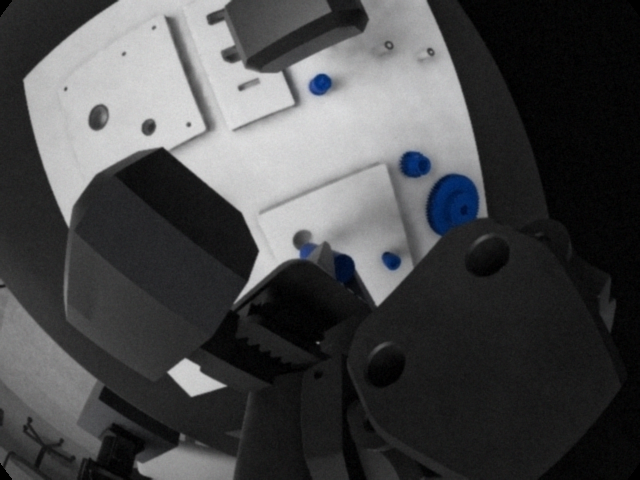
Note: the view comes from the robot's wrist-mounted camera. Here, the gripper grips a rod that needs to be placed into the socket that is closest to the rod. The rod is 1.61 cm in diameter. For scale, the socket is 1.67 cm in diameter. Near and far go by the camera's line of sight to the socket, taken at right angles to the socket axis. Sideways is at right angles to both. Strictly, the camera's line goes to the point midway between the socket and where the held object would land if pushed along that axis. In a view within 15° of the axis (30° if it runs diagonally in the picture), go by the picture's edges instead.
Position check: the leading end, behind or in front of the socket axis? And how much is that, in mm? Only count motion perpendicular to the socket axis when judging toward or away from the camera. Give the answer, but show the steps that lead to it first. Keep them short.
Leading end at (310, 254), socket at (303, 240)
Gap along the axis ≈ 18.4 mm
Pushed straight in, it lands at (305, 245)
Its miss has a component of 5.3 px away from the viewer
Scale that way ≈ 1.23 px/mm
Offset = 5.3 / 1.23 = 4.3 mm
Answer: 4.3 mm behind
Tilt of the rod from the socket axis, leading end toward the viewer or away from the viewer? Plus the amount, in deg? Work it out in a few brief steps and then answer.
Leading end at (310, 254)
30 mm back along its center line: (327, 262)
If it were straight, that would be at (319, 271)
The difference has a component of 3.9 px toward the viewer
At about 1.49 px/mm, that's 3.9 / 1.49 = 2.6 mm
Its back end leans asin(2.6 / 30) = 5° that way, so its leading end points away from the viewer
Answer: 5° away
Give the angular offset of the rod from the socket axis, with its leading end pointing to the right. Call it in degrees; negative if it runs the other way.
-13
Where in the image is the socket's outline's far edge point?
(308, 249)
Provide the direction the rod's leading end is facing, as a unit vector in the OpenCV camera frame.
[-0.38, -0.12, 0.92]
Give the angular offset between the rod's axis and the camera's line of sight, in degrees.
23
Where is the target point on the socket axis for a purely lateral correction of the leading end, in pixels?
(308, 248)
